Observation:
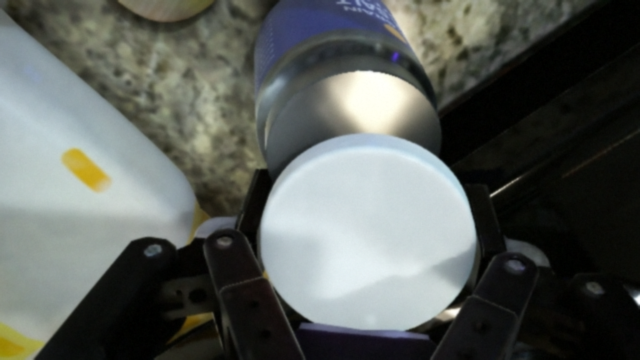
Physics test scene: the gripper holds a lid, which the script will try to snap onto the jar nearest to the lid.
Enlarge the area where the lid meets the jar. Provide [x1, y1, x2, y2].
[190, 0, 550, 360]
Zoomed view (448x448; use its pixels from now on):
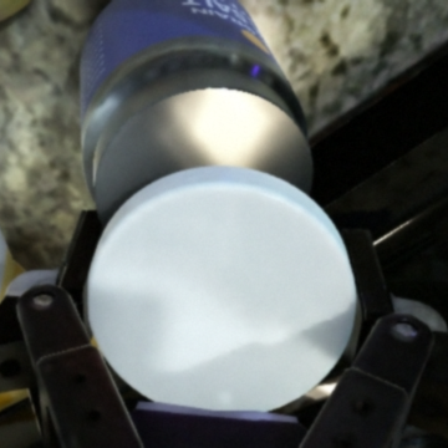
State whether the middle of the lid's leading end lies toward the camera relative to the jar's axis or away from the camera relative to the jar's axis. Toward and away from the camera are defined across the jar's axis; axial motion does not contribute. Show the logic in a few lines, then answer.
Leading end at [219, 288], jar at [206, 191]
Gap along the axis ≈ 18.1 mm
Pushed straight on, it lands at [207, 244]
Its miss has a component of 51.2 px away from the camera
Scale that way ≈ 2.96 px/mm
Offset = 51.2 / 2.96 = 17.3 mm
=> Away
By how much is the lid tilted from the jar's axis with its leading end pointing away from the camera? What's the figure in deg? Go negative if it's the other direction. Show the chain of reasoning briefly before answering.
If it were straight, the lid would be seen about 44° from end-on
It's seen about 30° from end-on
Its rear end leans 44 - 30 = 14° toward the camera, so its leading end points away from the camera
=> 14
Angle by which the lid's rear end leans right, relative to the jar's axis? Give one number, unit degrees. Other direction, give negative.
-7
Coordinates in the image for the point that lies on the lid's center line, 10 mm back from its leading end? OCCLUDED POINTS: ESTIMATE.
[219, 308]
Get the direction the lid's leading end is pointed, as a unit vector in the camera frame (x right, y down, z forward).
[0.08, -0.41, 0.91]
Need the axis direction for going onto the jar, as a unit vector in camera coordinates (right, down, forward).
[-0.12, -0.59, 0.80]
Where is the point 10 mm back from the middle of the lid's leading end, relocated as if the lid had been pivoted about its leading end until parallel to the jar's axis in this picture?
[227, 315]
